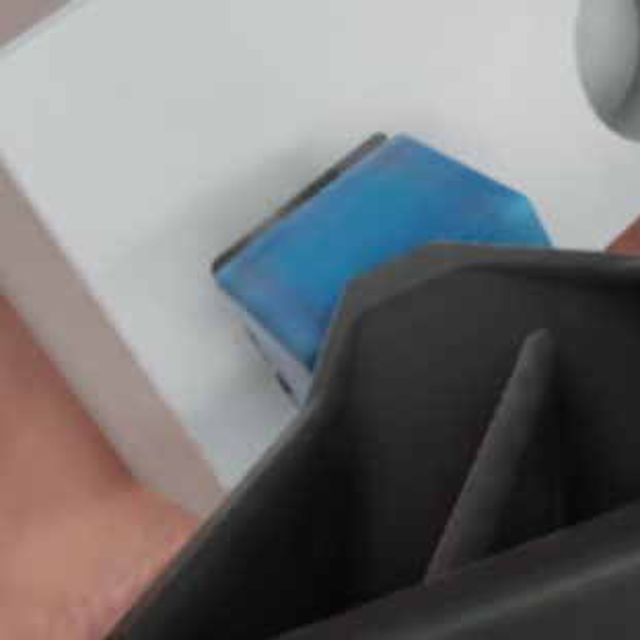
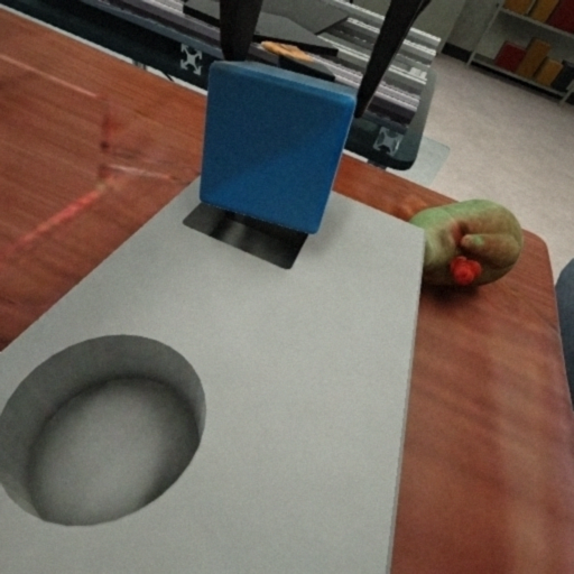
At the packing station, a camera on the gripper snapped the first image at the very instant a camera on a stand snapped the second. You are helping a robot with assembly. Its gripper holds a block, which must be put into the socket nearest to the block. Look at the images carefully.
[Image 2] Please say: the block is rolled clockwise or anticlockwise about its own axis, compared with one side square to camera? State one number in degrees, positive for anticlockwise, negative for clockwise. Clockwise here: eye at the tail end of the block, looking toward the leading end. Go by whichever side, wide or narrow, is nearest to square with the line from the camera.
-10
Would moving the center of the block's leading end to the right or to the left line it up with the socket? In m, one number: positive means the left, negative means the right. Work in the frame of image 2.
0.0026
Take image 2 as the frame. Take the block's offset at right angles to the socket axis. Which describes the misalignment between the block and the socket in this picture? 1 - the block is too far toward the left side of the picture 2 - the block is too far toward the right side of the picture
2
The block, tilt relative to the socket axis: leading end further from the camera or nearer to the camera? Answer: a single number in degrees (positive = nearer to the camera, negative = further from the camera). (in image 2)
13
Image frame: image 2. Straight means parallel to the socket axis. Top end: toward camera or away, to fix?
toward
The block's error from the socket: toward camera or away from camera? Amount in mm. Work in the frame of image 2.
Away from camera, 0.7 mm.
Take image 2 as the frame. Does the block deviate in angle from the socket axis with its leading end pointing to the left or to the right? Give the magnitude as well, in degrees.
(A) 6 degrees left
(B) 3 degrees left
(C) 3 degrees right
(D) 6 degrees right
C
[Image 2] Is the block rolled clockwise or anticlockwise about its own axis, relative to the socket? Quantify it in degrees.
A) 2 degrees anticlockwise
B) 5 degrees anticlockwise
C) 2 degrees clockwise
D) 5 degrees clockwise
B
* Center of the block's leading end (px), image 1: (361, 287)
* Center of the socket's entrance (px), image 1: (352, 290)
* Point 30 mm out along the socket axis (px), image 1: (490, 322)
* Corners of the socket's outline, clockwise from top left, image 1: (206, 265), (382, 127), (477, 311), (322, 450)
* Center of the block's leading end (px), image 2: (270, 200)
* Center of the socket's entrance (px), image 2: (257, 215)
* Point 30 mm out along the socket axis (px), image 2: (281, 114)
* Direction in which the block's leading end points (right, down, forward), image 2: [-0.21, 0.81, 0.55]
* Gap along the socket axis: 0.0059 m
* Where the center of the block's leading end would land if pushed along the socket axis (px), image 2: (266, 216)
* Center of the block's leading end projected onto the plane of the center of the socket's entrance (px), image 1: (337, 282)
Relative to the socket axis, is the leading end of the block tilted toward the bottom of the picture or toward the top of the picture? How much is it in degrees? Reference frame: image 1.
13 degrees up
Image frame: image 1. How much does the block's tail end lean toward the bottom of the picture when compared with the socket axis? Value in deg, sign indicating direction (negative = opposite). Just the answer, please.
13
